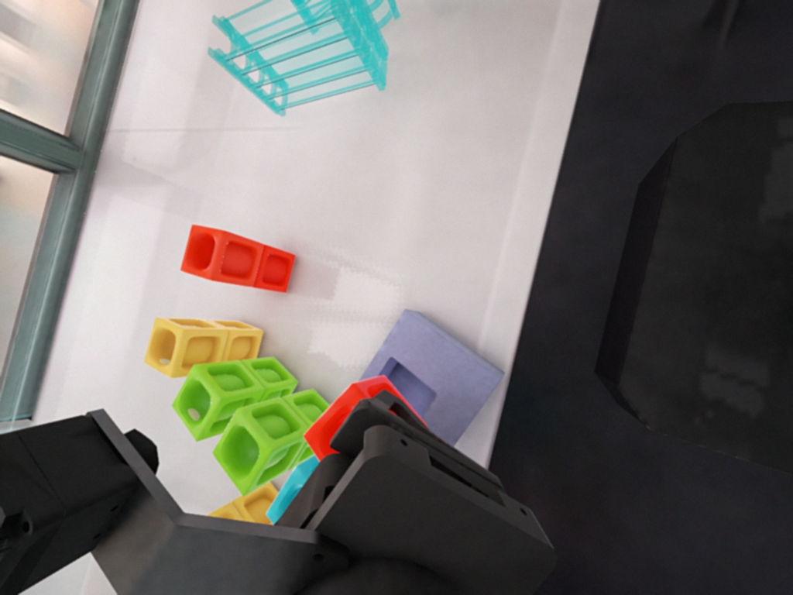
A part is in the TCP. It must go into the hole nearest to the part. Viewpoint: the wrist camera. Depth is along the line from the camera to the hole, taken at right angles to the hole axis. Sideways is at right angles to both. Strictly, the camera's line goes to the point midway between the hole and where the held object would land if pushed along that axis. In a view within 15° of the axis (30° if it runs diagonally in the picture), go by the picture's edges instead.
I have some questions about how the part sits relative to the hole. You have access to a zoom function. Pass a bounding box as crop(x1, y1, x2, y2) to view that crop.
crop(280, 310, 500, 530)
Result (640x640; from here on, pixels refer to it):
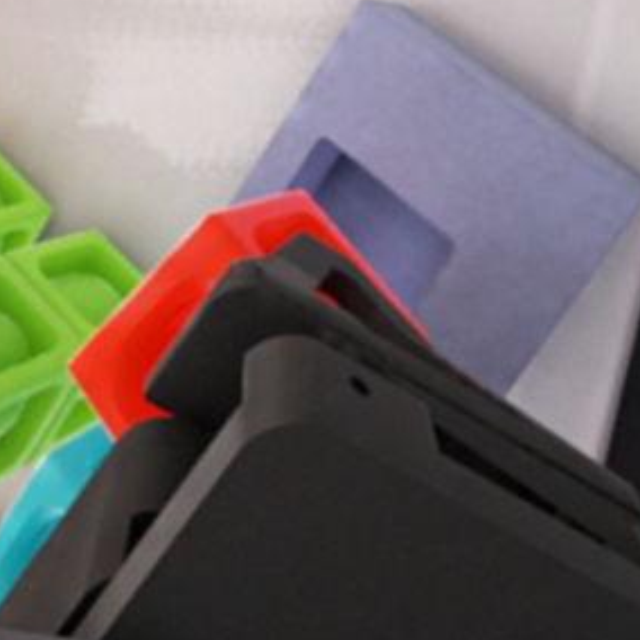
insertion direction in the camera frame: [0.39, 0.11, 0.92]
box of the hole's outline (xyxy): [234, 132, 457, 385]
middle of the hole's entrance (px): [340, 256]
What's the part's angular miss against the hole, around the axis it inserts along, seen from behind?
10 degrees clockwise
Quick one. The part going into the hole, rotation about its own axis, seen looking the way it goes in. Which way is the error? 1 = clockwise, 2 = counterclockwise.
1
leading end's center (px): [300, 326]
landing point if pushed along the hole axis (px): [357, 290]
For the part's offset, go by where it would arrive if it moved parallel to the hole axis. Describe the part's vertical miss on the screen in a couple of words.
Too far down
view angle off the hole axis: 25°
